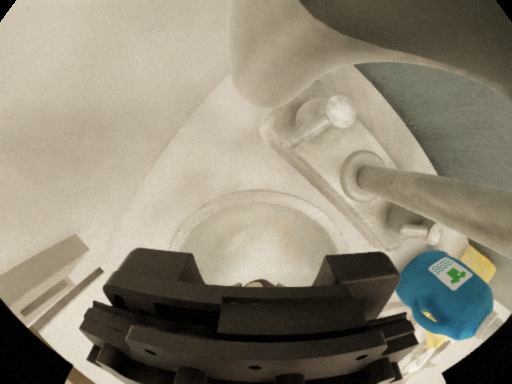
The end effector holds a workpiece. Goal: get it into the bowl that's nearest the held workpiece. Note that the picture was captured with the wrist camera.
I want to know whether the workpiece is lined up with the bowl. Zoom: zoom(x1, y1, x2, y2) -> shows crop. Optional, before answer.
zoom(150, 114, 420, 384)
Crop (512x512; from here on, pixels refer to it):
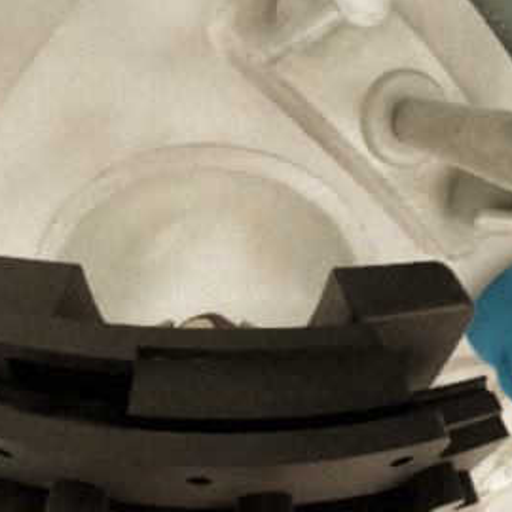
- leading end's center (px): (210, 343)
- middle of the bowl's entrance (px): (205, 325)
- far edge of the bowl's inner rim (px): (208, 426)
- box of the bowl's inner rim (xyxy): [51, 170, 360, 426]
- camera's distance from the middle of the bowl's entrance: 18.2 cm
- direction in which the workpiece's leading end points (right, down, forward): [0.02, -0.03, 1.00]
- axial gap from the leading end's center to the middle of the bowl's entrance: 4.8 mm
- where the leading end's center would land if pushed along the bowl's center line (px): (209, 337)

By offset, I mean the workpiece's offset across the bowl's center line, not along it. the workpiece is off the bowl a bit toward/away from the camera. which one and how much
away, 6.8 mm

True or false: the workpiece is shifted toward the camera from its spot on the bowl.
False

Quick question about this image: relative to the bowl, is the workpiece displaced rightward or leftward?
It's displaced rightward.

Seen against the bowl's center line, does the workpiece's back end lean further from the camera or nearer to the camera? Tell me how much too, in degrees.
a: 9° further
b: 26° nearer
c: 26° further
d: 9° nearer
d
